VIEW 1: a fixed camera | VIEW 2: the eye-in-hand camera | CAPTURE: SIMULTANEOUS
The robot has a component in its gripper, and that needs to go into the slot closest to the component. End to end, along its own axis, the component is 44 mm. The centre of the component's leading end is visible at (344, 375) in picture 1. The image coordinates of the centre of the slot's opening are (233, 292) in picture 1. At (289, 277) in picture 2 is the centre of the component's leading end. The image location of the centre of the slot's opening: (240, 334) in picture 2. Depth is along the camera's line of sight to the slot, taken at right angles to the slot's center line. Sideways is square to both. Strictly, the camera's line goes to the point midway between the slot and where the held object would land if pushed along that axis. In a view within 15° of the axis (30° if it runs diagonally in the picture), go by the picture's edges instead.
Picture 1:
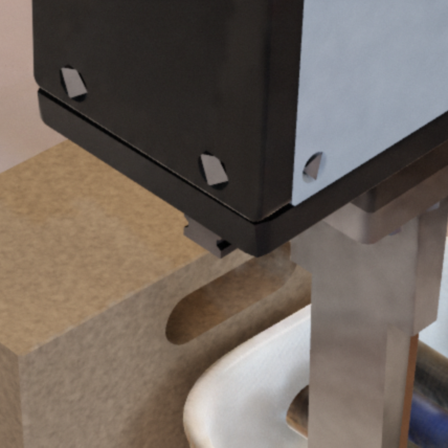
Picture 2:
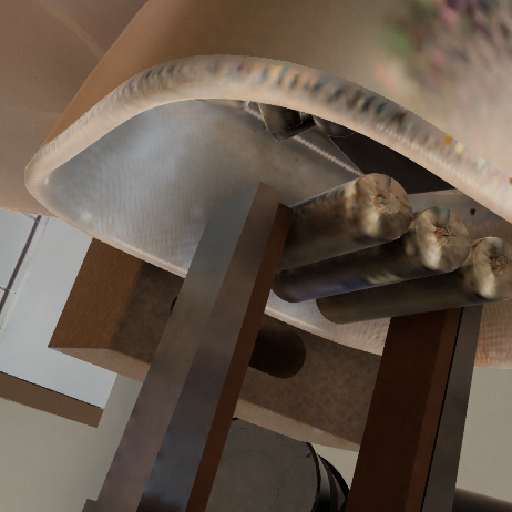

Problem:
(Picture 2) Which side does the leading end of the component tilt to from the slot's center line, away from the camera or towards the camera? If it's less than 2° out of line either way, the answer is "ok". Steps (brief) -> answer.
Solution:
If it were straight, the component would be seen about 31° from end-on
It's seen about 31° from end-on
Its back end leans 31 - 31 = 0°
So: ok

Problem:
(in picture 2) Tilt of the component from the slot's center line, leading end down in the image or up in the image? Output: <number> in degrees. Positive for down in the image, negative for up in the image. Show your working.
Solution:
Leading end at (289, 277)
30 mm back along its center line: (387, 252)
If it were straight, that would be at (391, 264)
The difference has a component of 12.0 px up in the image
At about 6.61 px/mm, that's 12.0 / 6.61 = 1.8 mm
Its back end leans asin(1.8 / 30) = 3° that way, so its leading end points down in the image
So: 3

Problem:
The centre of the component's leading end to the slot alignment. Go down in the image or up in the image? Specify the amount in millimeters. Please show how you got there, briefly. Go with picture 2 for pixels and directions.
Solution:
Leading end at (289, 277), slot at (240, 334)
Gap along the axis ≈ 23.1 mm
Pushed straight in, it lands at (232, 285)
Its miss has a component of 49.9 px up in the image
Scale that way ≈ 4.83 px/mm
Offset = 49.9 / 4.83 = 10.3 mm
So: Down, 10.3 mm

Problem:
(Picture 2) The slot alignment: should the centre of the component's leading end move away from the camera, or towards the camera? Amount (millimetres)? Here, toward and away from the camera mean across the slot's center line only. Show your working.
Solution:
Picture 2: leading end at (289, 277), slot at (240, 334)
Picture 1: leading end at (344, 375), slot at (233, 292)
Let g be the gap along the axis, d the offset away from picture 2's camera, and s the offset downward in picture 2
s ≈ -10.3 mm
In picture 2 it looks 8.9 mm out along the axis: 0.46 g + 0.89 d + 0.06 s = 8.9
In picture 1 it looks 24.8 mm out along the axis: 0.82 g - 0.16 d - 0.55 s = 24.8
Solving: g = 23.1 mm, d = -1.2 mm
So: Away, 1.2 mm
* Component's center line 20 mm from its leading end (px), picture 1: (429, 431)
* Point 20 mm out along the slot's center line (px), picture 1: (310, 343)
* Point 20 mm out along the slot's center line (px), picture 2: (290, 334)
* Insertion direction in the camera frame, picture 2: [-0.53, 0.10, 0.84]
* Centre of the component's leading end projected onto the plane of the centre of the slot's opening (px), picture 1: (255, 317)

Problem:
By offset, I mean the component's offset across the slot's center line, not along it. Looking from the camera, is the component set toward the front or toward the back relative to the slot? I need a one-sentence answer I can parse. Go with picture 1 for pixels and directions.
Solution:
It is set toward the back.

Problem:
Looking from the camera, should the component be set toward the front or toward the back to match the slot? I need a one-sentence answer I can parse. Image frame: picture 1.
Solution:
It should be set toward the front.

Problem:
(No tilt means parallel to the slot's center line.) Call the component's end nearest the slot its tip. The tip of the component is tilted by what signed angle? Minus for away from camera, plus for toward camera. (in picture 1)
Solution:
+4°

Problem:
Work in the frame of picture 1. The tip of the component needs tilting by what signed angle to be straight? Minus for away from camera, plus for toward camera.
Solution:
-4°
